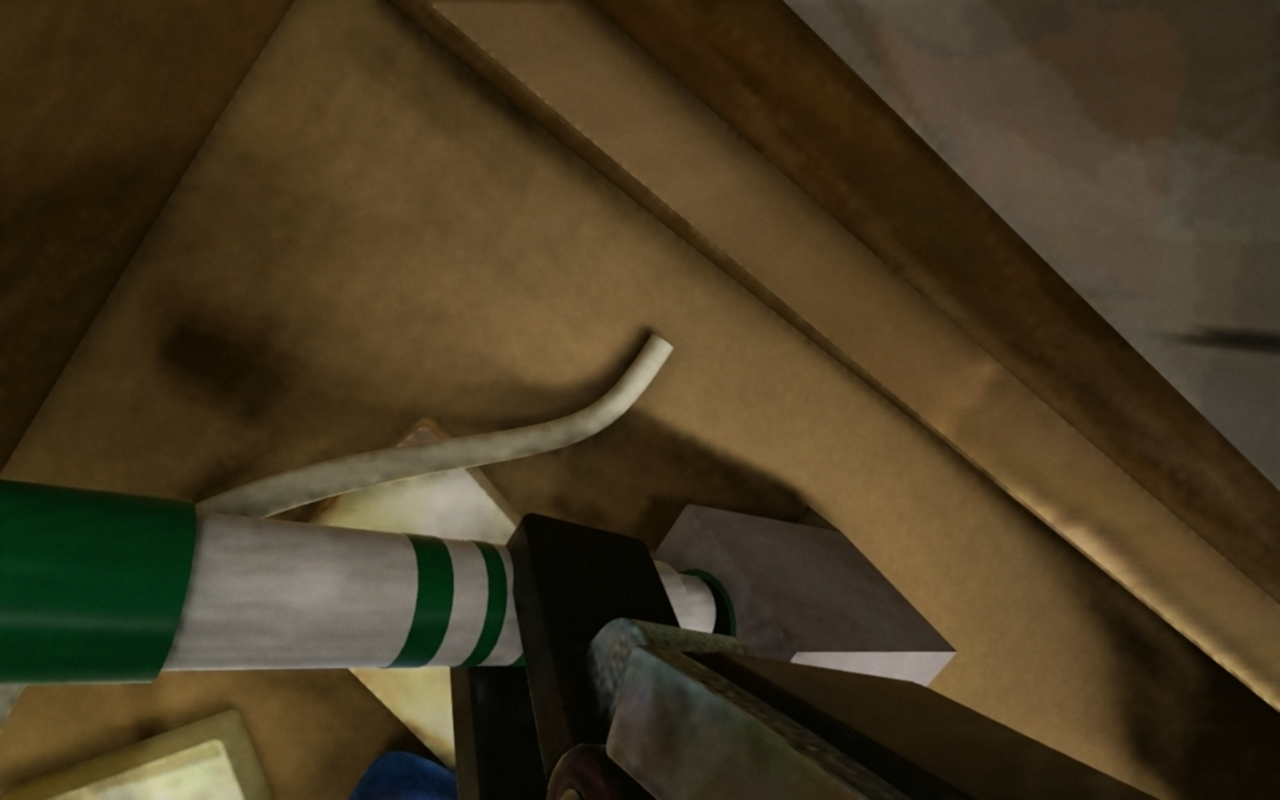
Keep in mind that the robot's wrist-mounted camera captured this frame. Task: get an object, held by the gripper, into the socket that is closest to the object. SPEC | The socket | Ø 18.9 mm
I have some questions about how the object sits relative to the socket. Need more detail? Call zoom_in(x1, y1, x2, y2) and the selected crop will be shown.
zoom_in(410, 300, 900, 790)
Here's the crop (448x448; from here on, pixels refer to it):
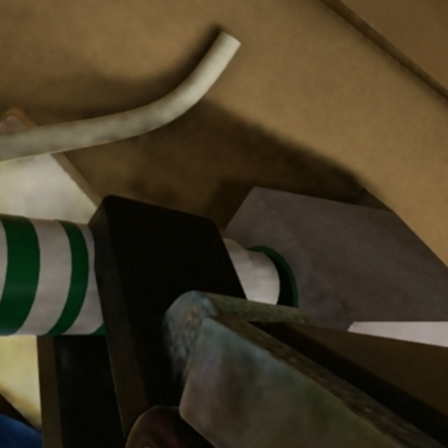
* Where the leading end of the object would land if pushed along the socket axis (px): (263, 286)
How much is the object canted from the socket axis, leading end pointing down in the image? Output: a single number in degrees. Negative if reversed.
0
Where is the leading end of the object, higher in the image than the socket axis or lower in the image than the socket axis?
Higher
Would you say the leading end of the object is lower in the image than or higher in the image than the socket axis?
Higher
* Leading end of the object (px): (255, 285)
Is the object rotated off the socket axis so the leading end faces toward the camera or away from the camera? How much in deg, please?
0 degrees
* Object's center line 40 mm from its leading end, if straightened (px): (82, 277)
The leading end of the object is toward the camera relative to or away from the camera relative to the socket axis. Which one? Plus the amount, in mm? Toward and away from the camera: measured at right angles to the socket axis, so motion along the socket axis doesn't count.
Toward, 1.6 mm
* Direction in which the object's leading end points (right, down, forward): [0.75, 0.22, 0.63]
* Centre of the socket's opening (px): (258, 300)
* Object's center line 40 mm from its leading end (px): (81, 277)
